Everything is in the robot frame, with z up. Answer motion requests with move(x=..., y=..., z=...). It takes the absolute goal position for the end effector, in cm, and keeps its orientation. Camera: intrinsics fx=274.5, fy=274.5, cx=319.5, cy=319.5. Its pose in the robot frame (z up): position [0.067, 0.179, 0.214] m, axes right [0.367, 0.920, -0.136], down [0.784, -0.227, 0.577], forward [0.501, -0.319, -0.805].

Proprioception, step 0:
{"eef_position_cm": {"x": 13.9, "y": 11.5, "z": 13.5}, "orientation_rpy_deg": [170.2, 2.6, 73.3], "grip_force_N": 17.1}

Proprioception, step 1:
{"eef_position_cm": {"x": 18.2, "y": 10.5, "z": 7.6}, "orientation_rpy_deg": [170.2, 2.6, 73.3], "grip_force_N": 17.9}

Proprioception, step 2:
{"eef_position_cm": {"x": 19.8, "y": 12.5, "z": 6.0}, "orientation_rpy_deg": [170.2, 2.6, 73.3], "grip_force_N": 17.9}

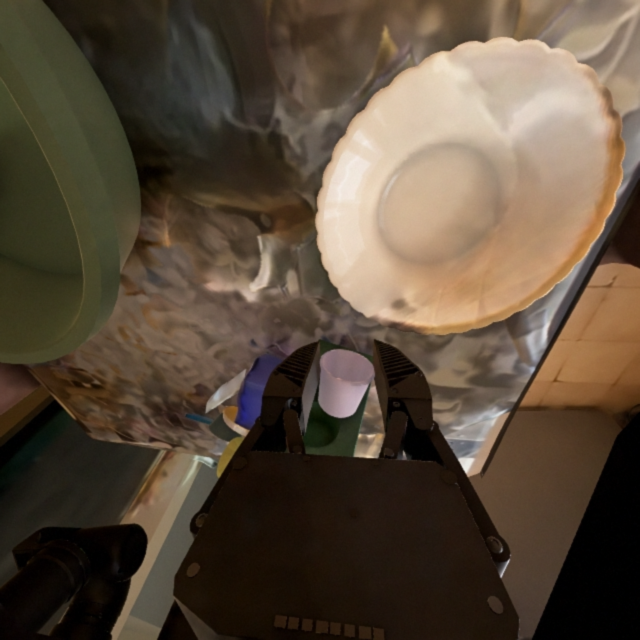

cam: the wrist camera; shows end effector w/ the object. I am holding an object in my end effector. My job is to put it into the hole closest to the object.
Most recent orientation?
[170.2, 2.6, 73.3]

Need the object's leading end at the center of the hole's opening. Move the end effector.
move(x=19.4, y=11.0, z=7.7)

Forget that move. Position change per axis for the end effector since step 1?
{"x": 1.6, "y": 2.0, "z": -1.6}
